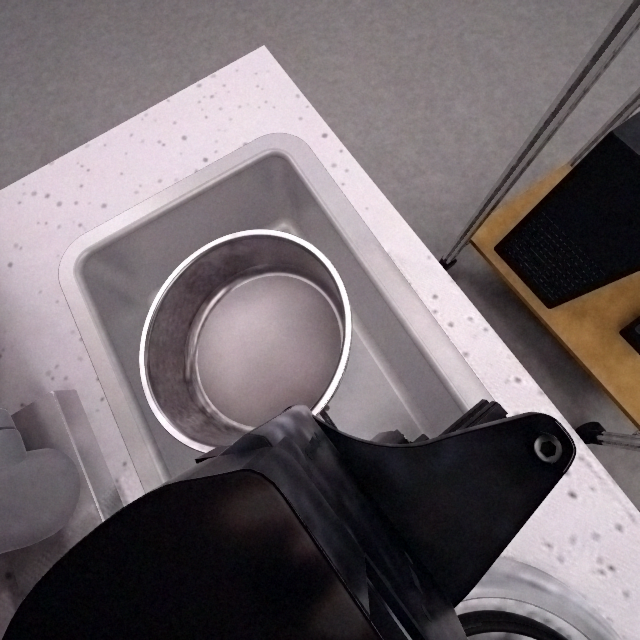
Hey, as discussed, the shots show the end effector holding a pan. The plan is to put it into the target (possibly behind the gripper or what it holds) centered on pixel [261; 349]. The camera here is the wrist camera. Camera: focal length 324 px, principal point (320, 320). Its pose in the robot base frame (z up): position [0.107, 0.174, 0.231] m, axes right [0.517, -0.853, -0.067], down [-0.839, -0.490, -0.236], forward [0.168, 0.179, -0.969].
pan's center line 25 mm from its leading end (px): (242, 333)
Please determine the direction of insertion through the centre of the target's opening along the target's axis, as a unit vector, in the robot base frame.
[0.00, 0.00, -1.00]
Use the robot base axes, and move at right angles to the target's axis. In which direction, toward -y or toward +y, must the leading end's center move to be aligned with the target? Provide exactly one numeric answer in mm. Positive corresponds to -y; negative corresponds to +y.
-9
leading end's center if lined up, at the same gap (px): (249, 342)
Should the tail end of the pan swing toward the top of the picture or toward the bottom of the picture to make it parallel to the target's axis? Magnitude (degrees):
down, 4°
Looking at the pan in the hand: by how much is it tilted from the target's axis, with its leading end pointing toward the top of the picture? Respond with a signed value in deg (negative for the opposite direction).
-4
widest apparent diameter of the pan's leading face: 171 px
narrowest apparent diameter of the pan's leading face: 150 px
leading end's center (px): (265, 346)
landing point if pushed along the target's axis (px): (275, 353)
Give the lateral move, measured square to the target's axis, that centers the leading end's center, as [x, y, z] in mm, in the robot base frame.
[-2.7, 8.6, 0.0]
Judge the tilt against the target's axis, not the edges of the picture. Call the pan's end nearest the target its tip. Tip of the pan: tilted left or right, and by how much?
Right by 11°
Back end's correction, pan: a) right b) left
a
